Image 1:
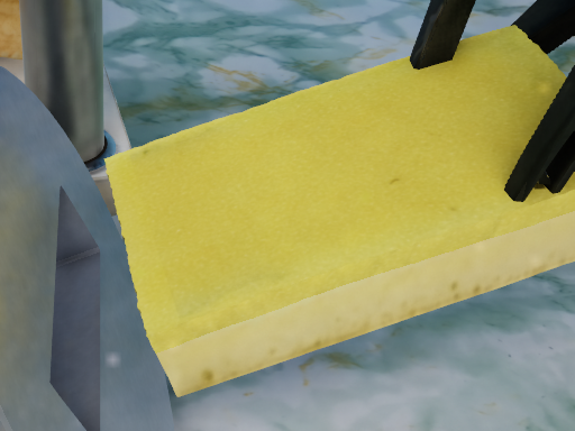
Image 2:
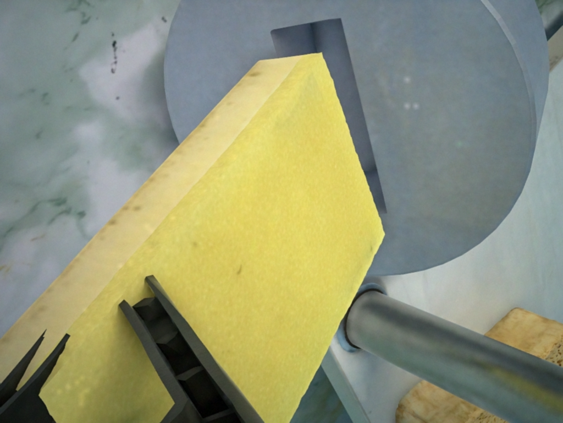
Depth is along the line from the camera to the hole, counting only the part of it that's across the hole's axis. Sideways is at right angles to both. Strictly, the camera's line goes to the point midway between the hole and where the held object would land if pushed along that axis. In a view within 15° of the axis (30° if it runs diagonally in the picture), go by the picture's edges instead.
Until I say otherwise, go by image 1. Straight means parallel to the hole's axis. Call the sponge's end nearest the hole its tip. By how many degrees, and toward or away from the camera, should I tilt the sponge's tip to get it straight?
10.0 degrees, away from the camera.
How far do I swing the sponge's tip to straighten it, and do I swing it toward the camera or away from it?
10.0°, away from the camera
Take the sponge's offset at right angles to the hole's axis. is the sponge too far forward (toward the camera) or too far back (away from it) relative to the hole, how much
too far forward, 2 mm
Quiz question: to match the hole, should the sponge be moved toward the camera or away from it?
Away from it
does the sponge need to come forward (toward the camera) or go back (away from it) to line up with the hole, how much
back, 2 mm
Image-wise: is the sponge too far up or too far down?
Too far up
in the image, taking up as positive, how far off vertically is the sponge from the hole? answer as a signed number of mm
+4 mm
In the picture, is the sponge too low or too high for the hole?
It's too high in the picture.
